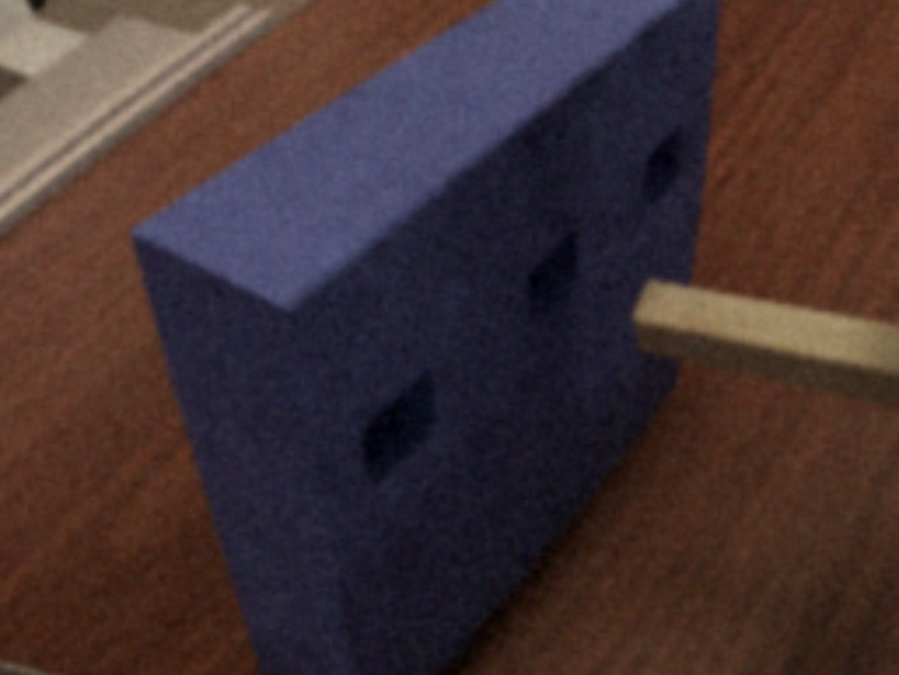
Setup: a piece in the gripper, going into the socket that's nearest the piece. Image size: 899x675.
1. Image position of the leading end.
(639, 314)

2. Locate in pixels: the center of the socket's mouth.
(554, 279)

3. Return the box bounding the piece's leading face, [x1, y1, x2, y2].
[621, 278, 655, 350]

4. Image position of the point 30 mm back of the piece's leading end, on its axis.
(865, 354)

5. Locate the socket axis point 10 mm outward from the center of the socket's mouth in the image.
(620, 306)

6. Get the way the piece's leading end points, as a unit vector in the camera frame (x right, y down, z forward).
[-0.68, -0.12, 0.72]

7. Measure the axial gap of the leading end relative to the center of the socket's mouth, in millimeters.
12.8 mm

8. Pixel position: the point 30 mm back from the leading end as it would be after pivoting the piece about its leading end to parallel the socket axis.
(857, 404)

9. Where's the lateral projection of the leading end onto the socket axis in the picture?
(639, 314)

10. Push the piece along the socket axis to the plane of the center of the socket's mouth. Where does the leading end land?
(553, 279)

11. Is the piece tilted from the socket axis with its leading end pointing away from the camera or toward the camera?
away

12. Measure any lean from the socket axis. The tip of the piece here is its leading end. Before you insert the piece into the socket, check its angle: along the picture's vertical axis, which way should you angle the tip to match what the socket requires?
Up

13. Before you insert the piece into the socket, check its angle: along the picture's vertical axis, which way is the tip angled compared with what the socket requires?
Down

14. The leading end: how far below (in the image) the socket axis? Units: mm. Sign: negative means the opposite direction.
0.0
